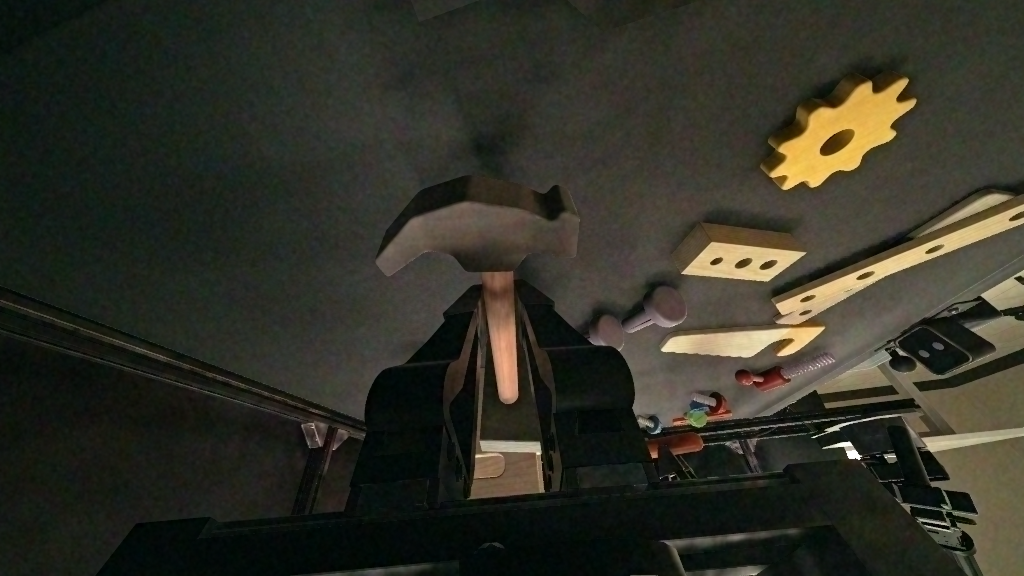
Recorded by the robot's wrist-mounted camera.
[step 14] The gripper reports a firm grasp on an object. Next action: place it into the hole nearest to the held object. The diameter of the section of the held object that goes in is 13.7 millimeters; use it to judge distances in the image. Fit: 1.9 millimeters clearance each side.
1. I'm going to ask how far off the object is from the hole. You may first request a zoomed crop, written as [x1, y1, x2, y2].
[470, 330, 570, 430]
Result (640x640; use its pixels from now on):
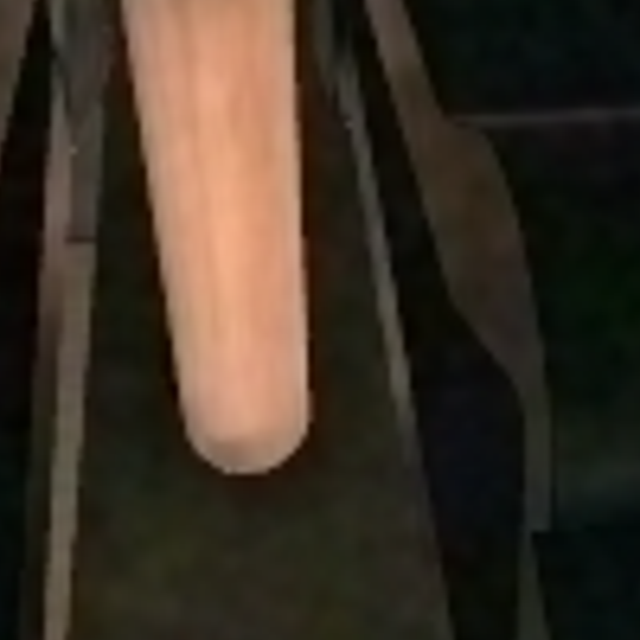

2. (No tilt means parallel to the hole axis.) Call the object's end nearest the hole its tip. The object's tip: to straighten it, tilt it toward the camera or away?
Away, by 6°.

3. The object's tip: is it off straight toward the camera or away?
Toward, by 6°.

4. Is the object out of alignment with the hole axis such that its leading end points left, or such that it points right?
right

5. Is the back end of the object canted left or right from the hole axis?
left

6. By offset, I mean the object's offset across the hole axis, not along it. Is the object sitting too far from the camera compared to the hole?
No

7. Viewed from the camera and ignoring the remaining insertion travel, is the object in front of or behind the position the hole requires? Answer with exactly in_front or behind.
in_front
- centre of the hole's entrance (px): [234, 349]
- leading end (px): [246, 417]
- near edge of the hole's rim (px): [228, 427]
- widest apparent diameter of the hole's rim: 154 px
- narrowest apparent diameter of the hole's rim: 151 px
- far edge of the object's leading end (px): [251, 359]
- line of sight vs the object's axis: 25 degrees
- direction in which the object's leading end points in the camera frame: [0.03, 0.69, 0.72]
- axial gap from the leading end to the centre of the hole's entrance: 3 mm
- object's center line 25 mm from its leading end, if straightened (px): [253, 336]
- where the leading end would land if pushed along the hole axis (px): [246, 426]
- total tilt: 8 degrees
